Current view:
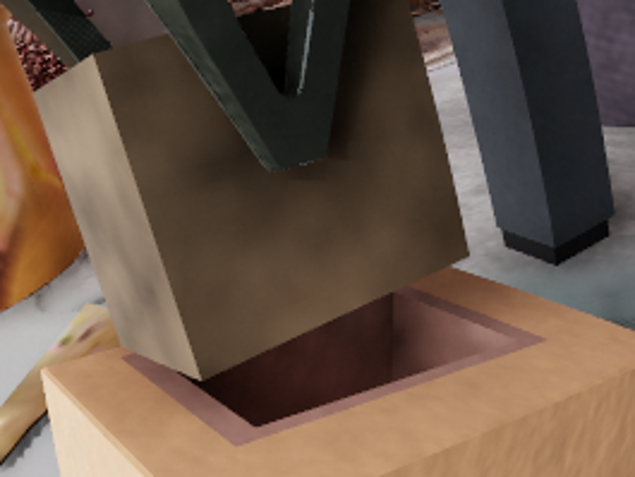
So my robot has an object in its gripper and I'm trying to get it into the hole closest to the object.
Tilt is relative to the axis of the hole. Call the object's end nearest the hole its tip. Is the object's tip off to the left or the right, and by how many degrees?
The right, 13°
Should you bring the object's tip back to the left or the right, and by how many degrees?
The left, 13°
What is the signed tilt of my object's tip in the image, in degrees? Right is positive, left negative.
13°
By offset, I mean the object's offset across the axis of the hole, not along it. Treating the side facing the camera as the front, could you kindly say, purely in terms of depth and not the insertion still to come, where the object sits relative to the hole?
Behind it
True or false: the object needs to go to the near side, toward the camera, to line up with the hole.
True
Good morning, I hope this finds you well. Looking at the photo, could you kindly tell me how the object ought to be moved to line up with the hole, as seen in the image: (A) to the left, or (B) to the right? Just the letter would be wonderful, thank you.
B
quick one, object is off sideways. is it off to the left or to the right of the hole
to the left
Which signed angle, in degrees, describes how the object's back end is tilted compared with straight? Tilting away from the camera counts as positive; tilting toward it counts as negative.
+2°
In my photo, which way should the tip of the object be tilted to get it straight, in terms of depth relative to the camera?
Away from the camera
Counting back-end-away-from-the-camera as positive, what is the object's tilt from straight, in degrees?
2 degrees
